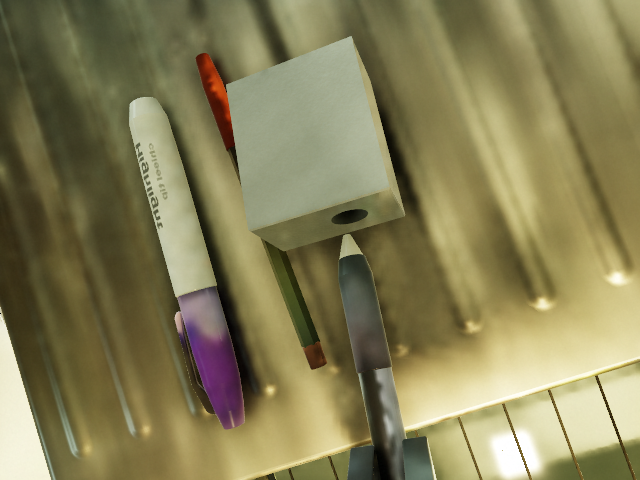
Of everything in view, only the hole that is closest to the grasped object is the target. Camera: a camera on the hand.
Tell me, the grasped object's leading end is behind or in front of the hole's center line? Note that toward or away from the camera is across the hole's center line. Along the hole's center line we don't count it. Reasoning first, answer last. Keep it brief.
Leading end at (346, 235), hole at (349, 217)
Gap along the axis ≈ 3.9 mm
Pushed straight in, it lands at (344, 224)
Its miss has a component of 5.7 px away from the viewer
Scale that way ≈ 1.05 px/mm
Offset = 5.7 / 1.05 = 5.4 mm
=> behind
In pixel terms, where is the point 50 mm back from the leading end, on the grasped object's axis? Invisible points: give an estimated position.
(379, 391)
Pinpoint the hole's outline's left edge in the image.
(331, 221)
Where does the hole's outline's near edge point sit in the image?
(348, 210)
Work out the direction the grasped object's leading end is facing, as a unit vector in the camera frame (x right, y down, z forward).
[-0.18, -0.94, 0.30]
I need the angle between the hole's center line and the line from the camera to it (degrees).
70 degrees
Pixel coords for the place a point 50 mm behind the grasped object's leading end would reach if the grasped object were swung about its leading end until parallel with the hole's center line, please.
(380, 390)
